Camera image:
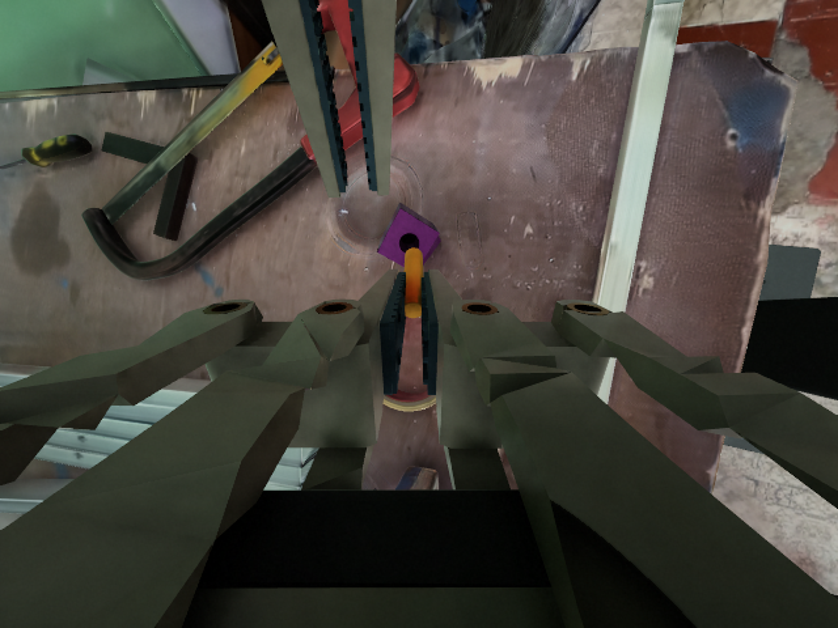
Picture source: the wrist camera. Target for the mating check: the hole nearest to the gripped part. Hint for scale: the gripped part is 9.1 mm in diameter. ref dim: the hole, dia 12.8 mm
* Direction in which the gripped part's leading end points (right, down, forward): [-0.01, -0.70, 0.71]
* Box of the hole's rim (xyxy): [399, 233, 419, 253]
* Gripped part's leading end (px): x=413, y=253
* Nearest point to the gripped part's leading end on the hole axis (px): x=411, y=256
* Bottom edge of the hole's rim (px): x=409, y=253
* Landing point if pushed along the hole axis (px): x=411, y=240

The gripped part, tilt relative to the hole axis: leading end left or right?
Right

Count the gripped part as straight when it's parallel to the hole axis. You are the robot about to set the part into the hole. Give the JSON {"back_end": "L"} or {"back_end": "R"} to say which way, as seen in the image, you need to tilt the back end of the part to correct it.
{"back_end": "R"}

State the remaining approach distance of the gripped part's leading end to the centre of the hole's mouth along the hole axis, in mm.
Unclear when looking along the axis: about 26 to 43 mm. A look from the side would settle it.

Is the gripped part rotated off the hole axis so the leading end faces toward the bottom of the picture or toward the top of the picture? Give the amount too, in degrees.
15° up

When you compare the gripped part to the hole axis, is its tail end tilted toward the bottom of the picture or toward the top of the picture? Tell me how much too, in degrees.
15° down
